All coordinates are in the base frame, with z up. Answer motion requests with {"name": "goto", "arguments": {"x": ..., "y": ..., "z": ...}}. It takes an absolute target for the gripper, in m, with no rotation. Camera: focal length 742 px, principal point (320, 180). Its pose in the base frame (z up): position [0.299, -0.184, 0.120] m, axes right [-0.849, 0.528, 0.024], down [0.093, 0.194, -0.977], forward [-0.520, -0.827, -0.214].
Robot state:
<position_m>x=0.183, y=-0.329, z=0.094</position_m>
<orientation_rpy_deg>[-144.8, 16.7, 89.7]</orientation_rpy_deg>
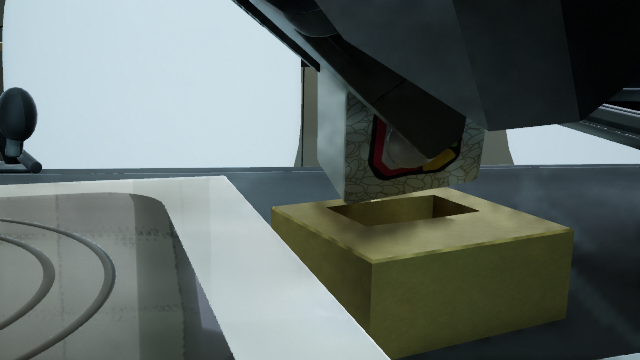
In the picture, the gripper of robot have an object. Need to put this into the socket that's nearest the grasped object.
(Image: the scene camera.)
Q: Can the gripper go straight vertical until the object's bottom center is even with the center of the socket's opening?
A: {"name": "goto", "arguments": {"x": 0.183, "y": -0.329, "z": 0.082}}
